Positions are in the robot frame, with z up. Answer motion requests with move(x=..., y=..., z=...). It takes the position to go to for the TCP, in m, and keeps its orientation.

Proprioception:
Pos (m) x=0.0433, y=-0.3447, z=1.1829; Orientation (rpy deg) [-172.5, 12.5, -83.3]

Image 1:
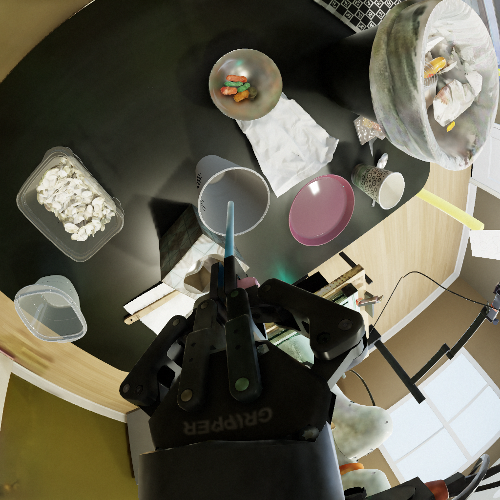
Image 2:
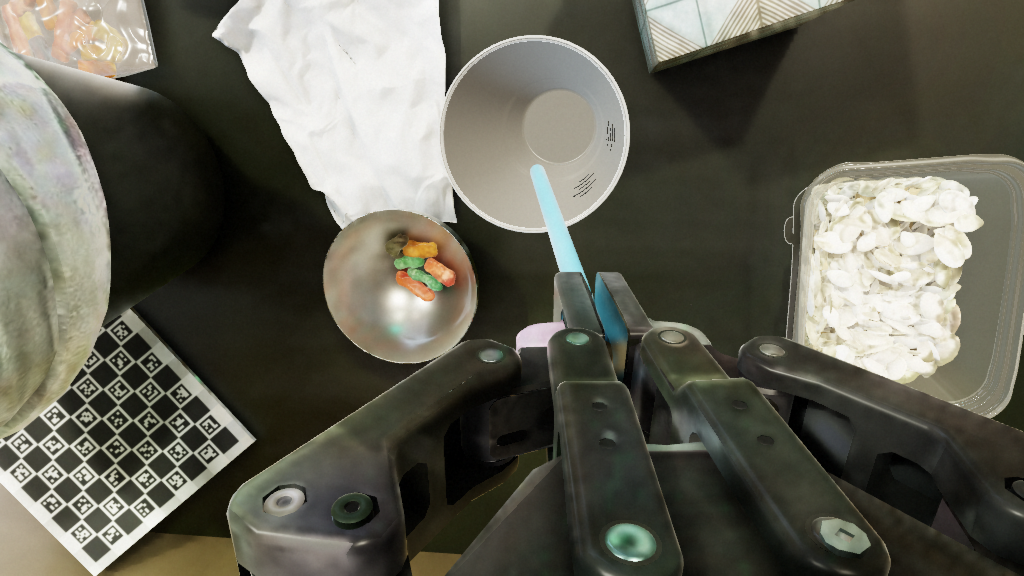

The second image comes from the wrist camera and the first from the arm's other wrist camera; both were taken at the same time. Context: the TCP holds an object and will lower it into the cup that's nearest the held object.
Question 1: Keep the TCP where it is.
move(x=0.0433, y=-0.3447, z=1.1829)
